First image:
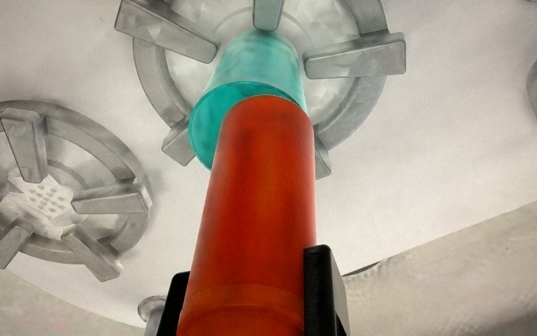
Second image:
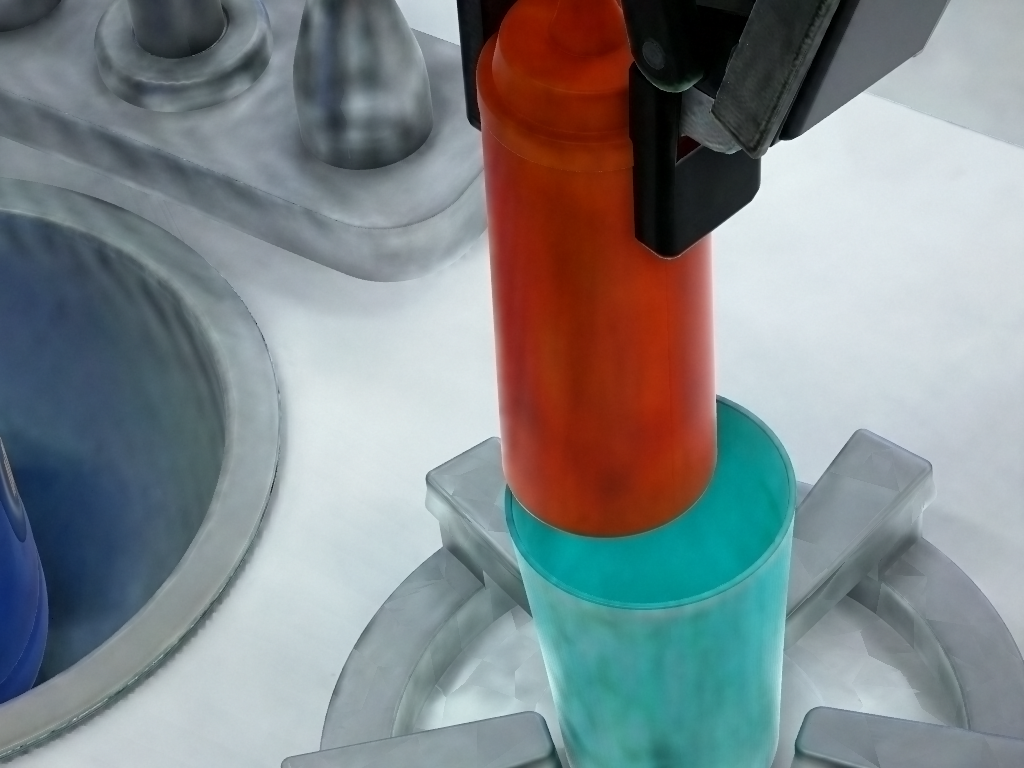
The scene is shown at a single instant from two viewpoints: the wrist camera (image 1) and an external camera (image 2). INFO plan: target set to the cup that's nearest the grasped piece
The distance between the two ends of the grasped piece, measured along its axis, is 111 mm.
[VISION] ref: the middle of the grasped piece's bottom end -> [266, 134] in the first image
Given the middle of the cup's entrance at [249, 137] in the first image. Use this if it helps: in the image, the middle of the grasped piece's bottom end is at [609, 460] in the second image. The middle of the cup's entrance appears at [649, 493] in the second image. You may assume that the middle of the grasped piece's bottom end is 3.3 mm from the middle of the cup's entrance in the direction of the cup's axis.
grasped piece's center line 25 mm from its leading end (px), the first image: [262, 175]
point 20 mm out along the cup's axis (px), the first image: [244, 168]
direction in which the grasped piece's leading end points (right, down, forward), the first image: [0.06, -0.62, 0.78]
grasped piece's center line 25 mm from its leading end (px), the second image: [602, 358]
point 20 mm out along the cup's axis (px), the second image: [643, 413]
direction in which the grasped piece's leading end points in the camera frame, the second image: [0.07, 0.67, 0.74]
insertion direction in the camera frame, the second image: [0.08, 0.67, 0.74]
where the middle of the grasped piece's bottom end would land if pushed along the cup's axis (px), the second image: [611, 473]
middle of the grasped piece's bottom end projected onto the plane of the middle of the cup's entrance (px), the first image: [267, 129]
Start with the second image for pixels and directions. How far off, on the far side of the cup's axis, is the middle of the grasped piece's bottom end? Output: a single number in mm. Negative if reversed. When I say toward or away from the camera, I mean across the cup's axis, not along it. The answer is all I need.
5.2
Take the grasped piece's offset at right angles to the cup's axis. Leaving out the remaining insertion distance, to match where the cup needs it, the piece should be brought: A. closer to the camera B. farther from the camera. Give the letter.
A
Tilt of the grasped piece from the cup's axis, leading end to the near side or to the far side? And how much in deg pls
0 degrees
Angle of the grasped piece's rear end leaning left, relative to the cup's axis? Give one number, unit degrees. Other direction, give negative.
-1
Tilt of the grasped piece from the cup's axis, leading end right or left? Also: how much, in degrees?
1 degree left
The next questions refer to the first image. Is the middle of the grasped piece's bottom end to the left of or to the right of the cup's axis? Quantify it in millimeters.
6.5 mm right
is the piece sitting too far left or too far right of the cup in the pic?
too far right
